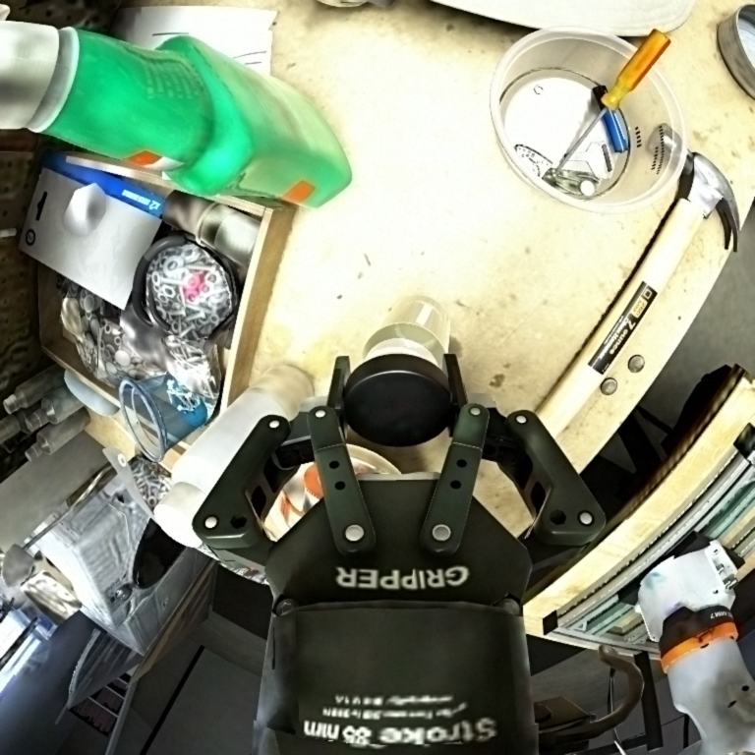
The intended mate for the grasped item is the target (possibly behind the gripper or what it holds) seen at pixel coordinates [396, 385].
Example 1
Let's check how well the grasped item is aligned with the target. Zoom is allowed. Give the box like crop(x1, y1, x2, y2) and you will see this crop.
crop(300, 300, 490, 490)
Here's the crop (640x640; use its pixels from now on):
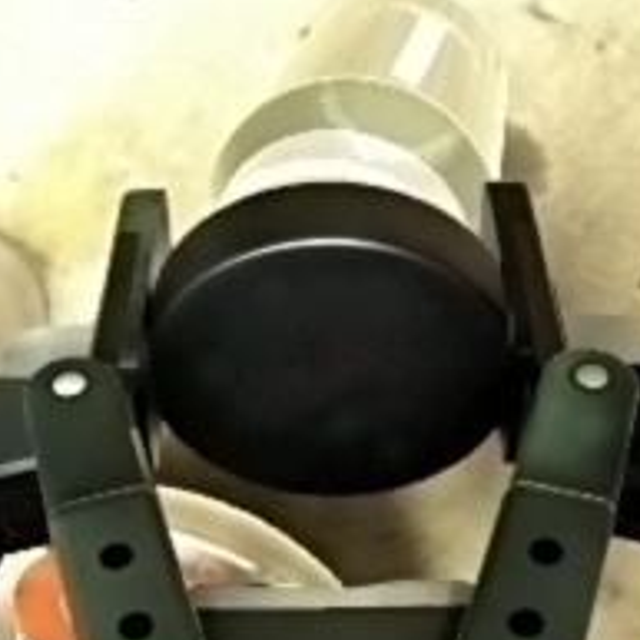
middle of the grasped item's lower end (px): x=331, y=323
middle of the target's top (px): x=327, y=288
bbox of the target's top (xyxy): [192, 158, 466, 407]
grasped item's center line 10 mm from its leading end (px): x=330, y=375
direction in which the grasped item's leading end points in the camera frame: [0.06, -0.66, 0.75]
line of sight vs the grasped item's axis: 44°
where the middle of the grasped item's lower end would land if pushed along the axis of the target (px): x=342, y=292
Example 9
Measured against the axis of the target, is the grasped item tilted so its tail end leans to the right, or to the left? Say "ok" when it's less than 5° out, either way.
right
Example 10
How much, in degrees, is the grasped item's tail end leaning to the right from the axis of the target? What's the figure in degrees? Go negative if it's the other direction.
12
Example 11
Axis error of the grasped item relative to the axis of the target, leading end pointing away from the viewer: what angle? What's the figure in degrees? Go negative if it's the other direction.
-13
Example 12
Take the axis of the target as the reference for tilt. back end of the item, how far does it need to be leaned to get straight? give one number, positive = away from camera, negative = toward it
-13°
